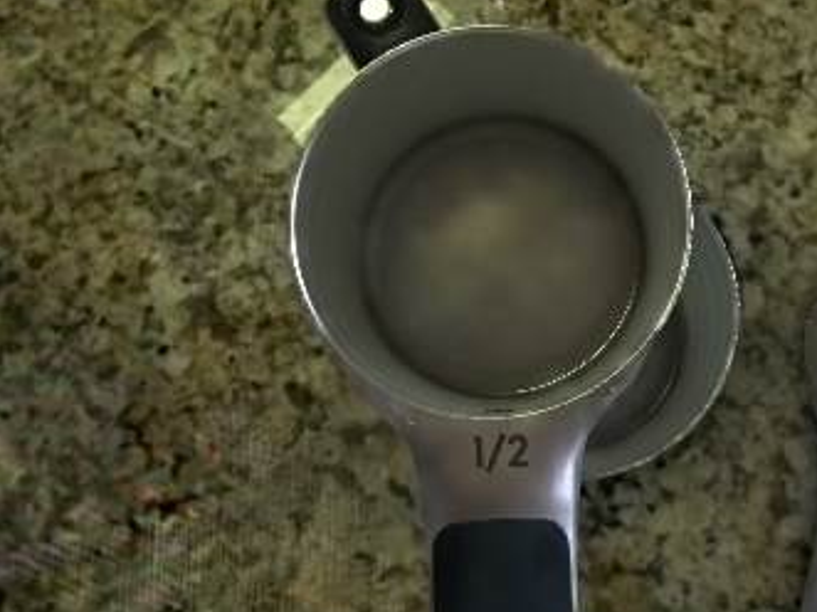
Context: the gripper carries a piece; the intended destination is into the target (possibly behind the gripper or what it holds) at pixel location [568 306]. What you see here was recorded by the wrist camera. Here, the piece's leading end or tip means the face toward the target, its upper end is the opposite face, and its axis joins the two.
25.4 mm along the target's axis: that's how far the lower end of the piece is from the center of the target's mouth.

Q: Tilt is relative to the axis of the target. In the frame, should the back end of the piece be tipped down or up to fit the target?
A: up
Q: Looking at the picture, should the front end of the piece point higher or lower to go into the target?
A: lower
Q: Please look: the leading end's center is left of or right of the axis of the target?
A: left
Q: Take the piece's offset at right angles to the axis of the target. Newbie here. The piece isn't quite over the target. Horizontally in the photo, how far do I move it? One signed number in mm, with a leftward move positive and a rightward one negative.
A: -16 mm
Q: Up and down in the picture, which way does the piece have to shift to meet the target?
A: Down
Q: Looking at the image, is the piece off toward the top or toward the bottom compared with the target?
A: It's off toward the top of the image.
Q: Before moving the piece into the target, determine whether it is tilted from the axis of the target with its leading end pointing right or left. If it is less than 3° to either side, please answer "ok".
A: ok
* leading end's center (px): [501, 254]
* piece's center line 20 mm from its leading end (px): [494, 235]
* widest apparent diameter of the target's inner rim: 331 px
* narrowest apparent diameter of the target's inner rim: 323 px
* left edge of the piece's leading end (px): [354, 254]
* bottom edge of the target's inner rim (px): [569, 475]
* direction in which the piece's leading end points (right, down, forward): [0.00, 0.10, 1.00]
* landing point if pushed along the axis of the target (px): [506, 278]
